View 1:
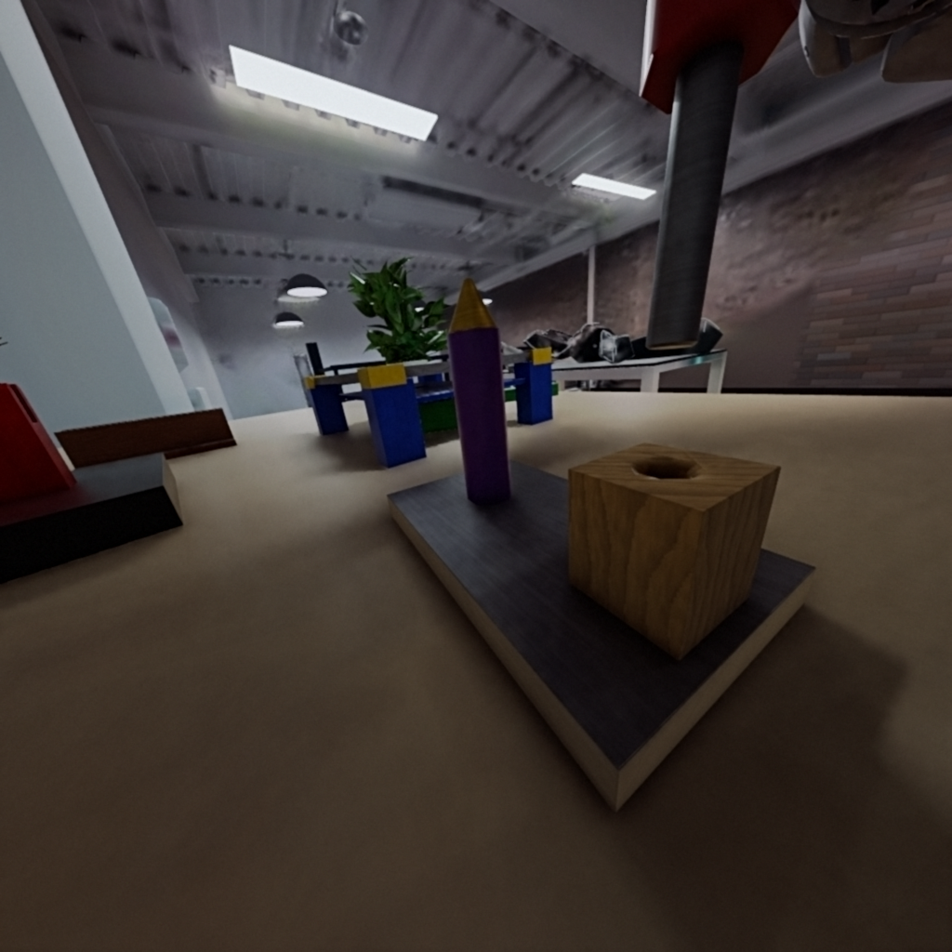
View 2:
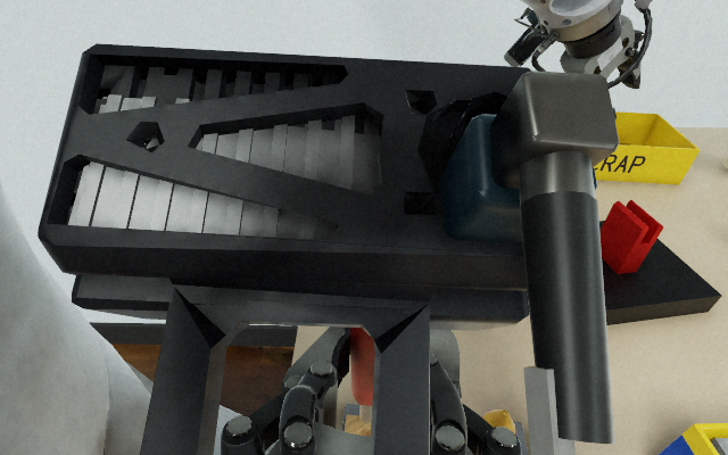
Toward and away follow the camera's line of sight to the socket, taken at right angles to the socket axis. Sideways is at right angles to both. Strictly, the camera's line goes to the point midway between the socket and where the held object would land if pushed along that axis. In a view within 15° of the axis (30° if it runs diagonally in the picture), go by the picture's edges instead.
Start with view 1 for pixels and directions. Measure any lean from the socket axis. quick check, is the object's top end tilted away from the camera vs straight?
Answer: yes
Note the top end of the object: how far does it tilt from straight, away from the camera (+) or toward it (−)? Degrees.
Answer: 5°
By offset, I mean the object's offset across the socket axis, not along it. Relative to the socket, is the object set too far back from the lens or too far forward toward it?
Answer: Too far forward toward the lens, 2.3 mm.
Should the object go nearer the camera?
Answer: No
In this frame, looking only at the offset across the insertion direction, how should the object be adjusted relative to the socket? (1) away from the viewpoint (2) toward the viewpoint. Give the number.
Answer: 1
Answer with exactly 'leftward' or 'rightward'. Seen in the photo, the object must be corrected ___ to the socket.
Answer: rightward
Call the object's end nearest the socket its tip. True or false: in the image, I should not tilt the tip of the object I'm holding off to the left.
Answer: True
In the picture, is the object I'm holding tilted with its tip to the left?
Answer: Yes
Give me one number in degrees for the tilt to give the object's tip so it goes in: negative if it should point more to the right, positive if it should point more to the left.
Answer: -2°
